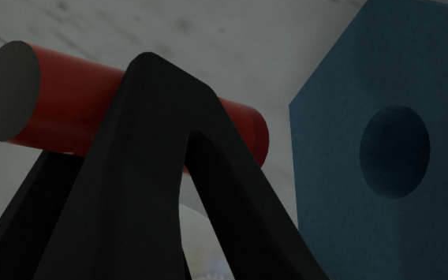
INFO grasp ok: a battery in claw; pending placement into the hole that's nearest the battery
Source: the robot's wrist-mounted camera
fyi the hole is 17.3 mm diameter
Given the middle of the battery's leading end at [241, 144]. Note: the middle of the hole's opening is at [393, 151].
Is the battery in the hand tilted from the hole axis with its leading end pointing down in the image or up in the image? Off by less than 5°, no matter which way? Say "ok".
ok
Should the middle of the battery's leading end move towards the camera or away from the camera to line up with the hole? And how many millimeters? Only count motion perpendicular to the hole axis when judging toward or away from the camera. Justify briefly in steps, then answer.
Leading end at [241, 144], hole at [393, 151]
Gap along the axis ≈ 31.0 mm
Pushed straight in, it lands at [372, 161]
Its miss has a component of 19.2 px away from the camera
Scale that way ≈ 3.95 px/mm
Offset = 19.2 / 3.95 = 4.9 mm
So: 4.9 mm towards
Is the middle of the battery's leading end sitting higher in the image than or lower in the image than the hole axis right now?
lower
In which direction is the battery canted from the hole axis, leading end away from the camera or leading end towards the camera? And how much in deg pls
14° away
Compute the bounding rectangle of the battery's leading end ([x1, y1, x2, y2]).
[211, 105, 273, 185]
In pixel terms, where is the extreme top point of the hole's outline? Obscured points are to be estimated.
[398, 104]
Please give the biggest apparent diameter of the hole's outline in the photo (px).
95
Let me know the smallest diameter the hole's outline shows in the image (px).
70
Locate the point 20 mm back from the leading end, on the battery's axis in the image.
[160, 126]
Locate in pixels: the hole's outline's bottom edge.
[387, 199]
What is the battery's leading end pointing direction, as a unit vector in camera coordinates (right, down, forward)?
[0.68, 0.21, 0.70]
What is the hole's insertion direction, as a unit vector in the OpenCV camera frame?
[0.84, 0.15, 0.52]
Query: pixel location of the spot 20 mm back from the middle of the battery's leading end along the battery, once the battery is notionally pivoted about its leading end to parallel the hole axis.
[140, 132]
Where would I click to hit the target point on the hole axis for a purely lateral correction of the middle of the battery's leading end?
[260, 133]
